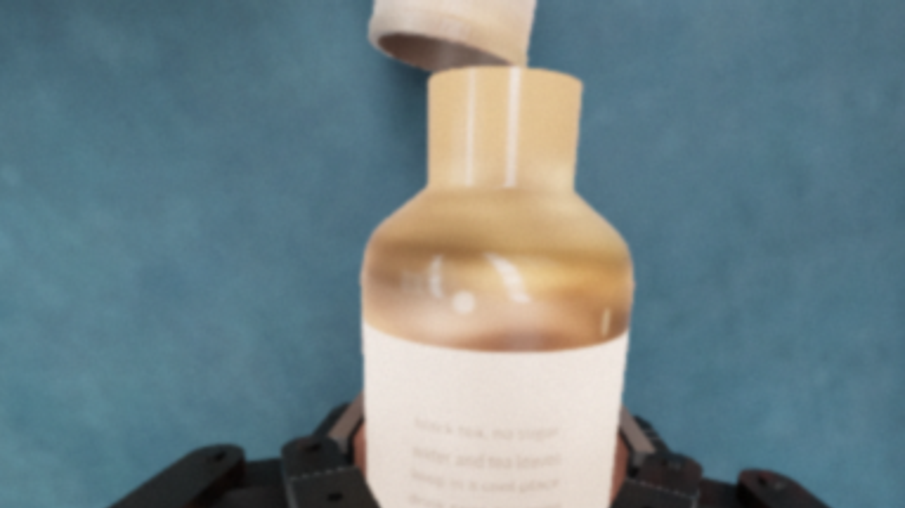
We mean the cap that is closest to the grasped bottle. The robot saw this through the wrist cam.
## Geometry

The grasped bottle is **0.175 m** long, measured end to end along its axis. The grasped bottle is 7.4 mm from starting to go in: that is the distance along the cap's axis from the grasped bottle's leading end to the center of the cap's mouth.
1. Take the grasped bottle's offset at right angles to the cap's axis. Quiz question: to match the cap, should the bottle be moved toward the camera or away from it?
Away from it

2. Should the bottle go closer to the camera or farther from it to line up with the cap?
Farther

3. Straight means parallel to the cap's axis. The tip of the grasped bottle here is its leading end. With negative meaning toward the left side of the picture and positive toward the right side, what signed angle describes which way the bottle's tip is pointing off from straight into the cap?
-9°

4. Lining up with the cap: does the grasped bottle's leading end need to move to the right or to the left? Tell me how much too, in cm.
1.5 cm left

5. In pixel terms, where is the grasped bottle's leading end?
[505, 84]

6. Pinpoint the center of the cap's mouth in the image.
[447, 60]

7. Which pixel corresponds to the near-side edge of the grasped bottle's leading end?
[513, 67]

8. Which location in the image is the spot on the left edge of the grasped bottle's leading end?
[428, 80]

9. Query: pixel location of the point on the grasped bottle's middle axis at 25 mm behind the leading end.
[499, 200]

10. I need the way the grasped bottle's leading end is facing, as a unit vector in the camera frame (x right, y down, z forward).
[0.04, -0.95, -0.30]

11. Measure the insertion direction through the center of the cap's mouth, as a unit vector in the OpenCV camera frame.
[0.20, -0.94, -0.29]

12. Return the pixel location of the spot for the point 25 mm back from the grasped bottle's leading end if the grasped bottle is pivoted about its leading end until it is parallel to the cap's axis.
[483, 198]

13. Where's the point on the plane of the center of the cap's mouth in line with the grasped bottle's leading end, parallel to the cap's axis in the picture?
[512, 48]
